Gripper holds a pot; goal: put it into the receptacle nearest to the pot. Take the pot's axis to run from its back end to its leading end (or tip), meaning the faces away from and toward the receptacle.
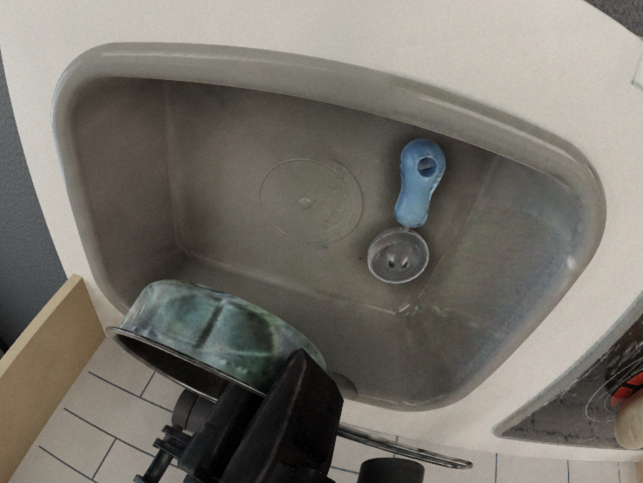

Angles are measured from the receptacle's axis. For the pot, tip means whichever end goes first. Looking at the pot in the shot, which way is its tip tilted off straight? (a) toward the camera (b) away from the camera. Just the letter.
a
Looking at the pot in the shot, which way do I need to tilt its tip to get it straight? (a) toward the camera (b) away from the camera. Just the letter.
b
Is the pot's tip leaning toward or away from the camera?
It's leaning toward the camera.
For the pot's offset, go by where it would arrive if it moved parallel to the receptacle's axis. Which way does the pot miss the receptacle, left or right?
left
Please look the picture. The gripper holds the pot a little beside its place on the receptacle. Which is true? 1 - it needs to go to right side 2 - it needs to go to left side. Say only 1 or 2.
1
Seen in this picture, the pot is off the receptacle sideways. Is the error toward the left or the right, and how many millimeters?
Toward the left, 13 mm
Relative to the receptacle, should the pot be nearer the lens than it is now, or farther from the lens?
Nearer
